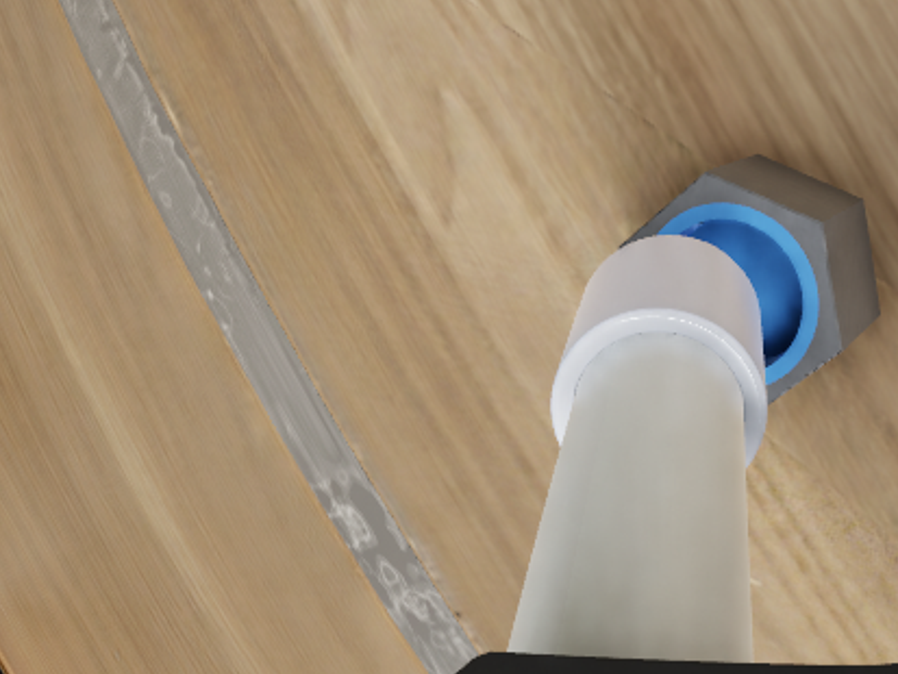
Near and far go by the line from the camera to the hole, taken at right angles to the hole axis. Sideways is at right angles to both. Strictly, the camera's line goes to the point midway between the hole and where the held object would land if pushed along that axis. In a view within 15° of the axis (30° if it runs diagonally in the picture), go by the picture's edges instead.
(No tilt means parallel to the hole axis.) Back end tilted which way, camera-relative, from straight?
Toward the camera.

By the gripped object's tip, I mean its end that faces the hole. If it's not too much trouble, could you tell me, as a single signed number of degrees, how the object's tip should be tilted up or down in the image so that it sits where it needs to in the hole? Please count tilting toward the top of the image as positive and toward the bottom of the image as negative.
-16°

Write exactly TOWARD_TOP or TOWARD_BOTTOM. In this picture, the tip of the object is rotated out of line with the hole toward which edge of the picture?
TOWARD_TOP

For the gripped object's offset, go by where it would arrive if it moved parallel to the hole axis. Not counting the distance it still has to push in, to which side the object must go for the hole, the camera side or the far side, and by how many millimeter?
To the far side, 5.1 mm.

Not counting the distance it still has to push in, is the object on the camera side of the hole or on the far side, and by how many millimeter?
On the camera side, 5.1 mm.

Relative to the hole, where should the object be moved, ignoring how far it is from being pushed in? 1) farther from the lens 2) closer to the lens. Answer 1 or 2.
1

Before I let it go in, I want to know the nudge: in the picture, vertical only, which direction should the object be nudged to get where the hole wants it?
Down

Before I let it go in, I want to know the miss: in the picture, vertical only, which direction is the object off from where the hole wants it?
Up

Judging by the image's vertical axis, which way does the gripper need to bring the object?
Down
